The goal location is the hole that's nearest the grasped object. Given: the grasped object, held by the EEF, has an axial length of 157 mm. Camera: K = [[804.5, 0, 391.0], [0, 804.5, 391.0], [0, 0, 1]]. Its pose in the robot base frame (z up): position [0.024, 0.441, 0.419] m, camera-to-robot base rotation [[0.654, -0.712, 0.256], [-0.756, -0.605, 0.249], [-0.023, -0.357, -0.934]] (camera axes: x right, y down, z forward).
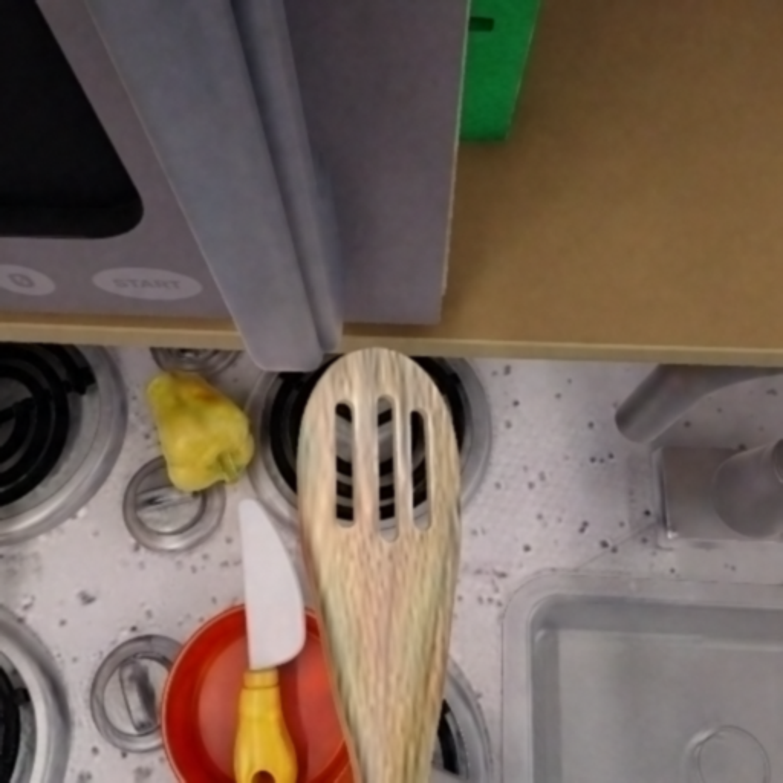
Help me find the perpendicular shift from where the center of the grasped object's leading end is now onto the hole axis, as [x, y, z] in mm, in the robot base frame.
[7.6, -8.4, 8.0]
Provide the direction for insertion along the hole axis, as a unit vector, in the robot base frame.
[0.74, 0.67, 0.00]
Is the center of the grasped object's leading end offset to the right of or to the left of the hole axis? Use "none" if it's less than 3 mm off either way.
Left
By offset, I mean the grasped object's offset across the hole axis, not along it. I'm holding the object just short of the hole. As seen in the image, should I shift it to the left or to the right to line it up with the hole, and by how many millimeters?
To the right, 11 mm
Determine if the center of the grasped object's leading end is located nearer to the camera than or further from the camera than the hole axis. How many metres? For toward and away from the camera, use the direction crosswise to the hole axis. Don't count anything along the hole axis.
0.008 m further
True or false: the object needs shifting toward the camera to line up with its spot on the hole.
True
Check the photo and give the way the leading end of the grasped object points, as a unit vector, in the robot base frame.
[0.74, 0.67, 0.07]
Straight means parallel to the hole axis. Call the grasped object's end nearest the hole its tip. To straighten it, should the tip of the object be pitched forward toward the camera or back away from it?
The tip should be pitched back away from the camera.
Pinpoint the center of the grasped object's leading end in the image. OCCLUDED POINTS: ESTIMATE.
(377, 348)
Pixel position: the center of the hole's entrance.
(420, 23)
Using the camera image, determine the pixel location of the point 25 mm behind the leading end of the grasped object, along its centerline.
(380, 472)
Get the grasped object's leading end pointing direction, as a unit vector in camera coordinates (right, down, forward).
[-0.03, -0.96, 0.29]
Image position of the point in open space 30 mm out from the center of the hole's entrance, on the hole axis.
(426, 133)
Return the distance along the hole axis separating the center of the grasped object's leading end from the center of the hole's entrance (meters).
0.075
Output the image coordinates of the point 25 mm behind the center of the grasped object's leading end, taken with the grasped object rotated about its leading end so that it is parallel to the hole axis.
(380, 470)
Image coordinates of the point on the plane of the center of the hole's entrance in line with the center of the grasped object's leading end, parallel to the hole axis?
(371, 52)
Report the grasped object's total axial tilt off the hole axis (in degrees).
4
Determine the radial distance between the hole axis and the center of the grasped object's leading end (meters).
0.014
